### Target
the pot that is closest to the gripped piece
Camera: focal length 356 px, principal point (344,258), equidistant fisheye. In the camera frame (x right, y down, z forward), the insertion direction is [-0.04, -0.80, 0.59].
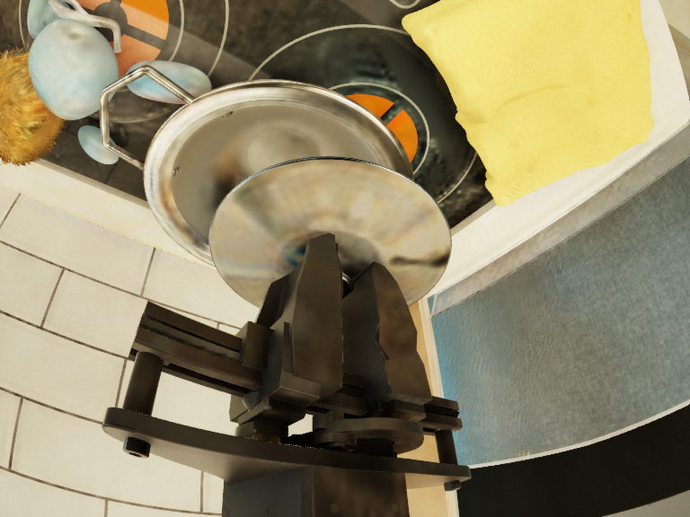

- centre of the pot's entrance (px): (276,208)
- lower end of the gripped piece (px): (329,260)
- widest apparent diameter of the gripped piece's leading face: 242 px
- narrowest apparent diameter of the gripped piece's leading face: 167 px
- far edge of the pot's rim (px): (278,274)
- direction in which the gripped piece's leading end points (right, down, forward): [-0.01, -0.75, 0.66]
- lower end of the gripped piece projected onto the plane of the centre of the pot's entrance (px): (328,213)
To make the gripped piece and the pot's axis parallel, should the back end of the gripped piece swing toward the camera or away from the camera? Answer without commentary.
away
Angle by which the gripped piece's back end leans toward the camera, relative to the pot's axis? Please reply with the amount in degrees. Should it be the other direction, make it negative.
5
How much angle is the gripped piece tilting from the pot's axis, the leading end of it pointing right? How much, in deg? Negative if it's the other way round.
3
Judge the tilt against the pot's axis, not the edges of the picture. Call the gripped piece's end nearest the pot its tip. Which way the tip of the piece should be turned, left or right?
It should be turned to the left.
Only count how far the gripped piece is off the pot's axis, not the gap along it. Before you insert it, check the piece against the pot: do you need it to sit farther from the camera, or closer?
Closer
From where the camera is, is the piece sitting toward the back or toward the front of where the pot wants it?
back
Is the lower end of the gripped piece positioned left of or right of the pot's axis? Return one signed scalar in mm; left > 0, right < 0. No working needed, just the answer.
-19.9
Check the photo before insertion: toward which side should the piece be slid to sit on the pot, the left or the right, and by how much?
The left, 19.9 mm
